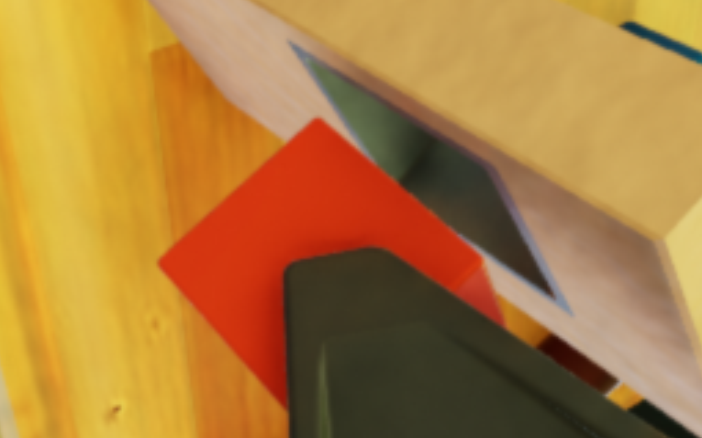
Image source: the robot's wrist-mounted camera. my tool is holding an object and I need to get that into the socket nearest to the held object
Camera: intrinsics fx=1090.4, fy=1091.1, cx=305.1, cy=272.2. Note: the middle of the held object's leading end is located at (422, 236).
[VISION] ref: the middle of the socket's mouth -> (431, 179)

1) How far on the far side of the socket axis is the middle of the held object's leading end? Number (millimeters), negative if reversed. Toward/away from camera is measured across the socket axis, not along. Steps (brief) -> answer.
Leading end at (422, 236), socket at (431, 179)
Gap along the axis ≈ 8.0 mm
Pushed straight in, it lands at (463, 192)
Its miss has a component of 12.5 px to the near side
Scale that way ≈ 1.65 px/mm
Offset = 12.5 / 1.65 = 7.6 mm
Answer: -7.6
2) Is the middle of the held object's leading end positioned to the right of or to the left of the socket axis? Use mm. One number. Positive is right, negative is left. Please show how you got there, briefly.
Leading end at (422, 236), socket at (431, 179)
Gap along the axis ≈ 8.0 mm
Pushed straight in, it lands at (463, 192)
Its miss has a component of 32.0 px right
Scale that way ≈ 7.44 px/mm
Offset = 32.0 / 7.44 = 4.3 mm
Answer: 4.3
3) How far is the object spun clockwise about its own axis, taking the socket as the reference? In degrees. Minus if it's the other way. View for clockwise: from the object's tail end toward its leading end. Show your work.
Across its leading end, its midline runs from (347, 170) to (505, 310)
Matched to the socket, that would run from (353, 179) to (501, 302)
So it's rolled about 8° clockwise
Answer: 8
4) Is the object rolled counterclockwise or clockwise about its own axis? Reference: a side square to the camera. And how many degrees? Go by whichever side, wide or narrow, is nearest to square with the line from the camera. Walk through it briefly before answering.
Across its leading end, its midline runs from (347, 170) to (505, 310)
Square to the camera, that would run from (341, 149) to (503, 325)
So it's rolled about 29° counterclockwise
Answer: 29 degrees counterclockwise
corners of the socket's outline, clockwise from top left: (303, 55), (485, 168), (558, 301), (392, 187)
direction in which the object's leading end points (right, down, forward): [0.74, -0.67, 0.08]
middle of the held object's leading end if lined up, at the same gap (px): (392, 221)
